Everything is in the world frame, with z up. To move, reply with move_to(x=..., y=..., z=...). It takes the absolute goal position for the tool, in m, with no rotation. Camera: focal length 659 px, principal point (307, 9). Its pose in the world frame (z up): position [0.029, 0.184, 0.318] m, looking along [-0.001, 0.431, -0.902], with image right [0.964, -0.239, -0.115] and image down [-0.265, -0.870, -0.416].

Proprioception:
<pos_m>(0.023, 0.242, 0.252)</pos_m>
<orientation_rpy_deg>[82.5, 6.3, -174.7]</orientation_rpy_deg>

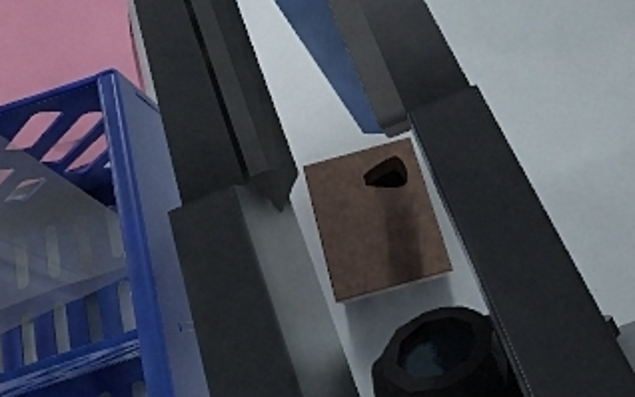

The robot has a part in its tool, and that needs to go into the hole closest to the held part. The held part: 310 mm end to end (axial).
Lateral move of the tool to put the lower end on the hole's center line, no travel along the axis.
move_to(x=0.022, y=0.229, z=0.252)
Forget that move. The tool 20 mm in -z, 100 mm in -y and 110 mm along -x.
move_to(x=-0.087, y=0.142, z=0.232)
